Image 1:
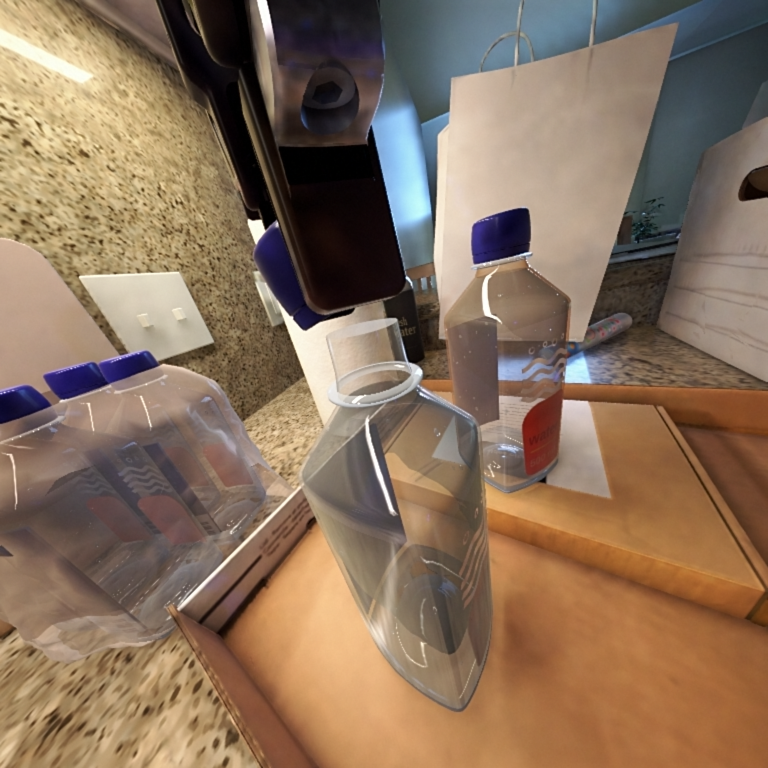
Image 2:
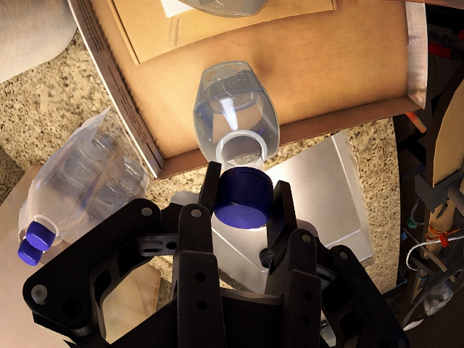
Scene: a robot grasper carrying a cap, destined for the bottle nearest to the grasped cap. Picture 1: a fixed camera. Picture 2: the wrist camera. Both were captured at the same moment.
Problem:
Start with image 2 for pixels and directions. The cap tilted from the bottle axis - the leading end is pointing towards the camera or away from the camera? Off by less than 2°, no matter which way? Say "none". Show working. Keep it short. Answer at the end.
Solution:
Leading end at (246, 183)
20 mm back along its center line: (241, 214)
If it were straight, that would be at (250, 208)
The difference has a component of 5.9 px away from the camera
At about 1.36 px/mm, that's 5.9 / 1.36 = 4.3 mm
Its rear end leans asin(4.3 / 20) = 12° that way, so its leading end points towards the camera
=> towards

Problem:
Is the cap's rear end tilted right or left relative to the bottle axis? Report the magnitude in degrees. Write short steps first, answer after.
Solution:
Leading end at (246, 183)
20 mm back along its center line: (241, 214)
If it were straight, that would be at (250, 208)
The difference has a component of 9.7 px left
At about 1.99 px/mm, that's 9.7 / 1.99 = 4.9 mm
Its rear end leans asin(4.9 / 20) = 14° that way, so its leading end points right
=> 14° left

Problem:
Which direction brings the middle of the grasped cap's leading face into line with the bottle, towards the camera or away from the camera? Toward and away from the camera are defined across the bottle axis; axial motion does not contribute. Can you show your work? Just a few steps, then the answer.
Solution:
Image 2: leading end at (246, 183), bottle at (244, 170)
Image 1: leading end at (346, 303), bottle at (361, 327)
Let g be the gap along the axis, d the offset away from image 2's camera, and s the offset to the right in image 2
s ≈ -0.4 mm
In image 2 it looks 7.2 mm out along the axis: 0.6 g + 0.8 d = 7.2
In image 1 it looks 7.5 mm out along the axis: 0.99 g - 0.11 d - 0.11 s = 7.5
Solving: g = 7.9 mm, d = 3.1 mm
=> towards

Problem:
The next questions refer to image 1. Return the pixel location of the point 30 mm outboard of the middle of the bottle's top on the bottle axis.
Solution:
(333, 216)

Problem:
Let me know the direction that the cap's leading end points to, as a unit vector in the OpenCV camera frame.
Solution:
[0.52, 0.78, 0.36]

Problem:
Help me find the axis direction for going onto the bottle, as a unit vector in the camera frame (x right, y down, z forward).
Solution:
[0.21, 0.90, 0.39]

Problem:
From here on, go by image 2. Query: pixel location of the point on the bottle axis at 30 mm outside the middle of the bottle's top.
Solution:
(250, 207)

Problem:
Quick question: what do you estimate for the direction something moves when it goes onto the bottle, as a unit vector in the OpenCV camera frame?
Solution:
[-0.06, -0.60, 0.80]

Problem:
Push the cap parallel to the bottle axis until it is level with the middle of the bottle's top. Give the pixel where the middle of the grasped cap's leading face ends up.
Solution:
(244, 174)

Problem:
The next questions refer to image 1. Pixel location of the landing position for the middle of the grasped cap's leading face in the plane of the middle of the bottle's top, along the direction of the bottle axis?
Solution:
(353, 330)

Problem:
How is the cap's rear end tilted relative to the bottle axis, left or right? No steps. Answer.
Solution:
left
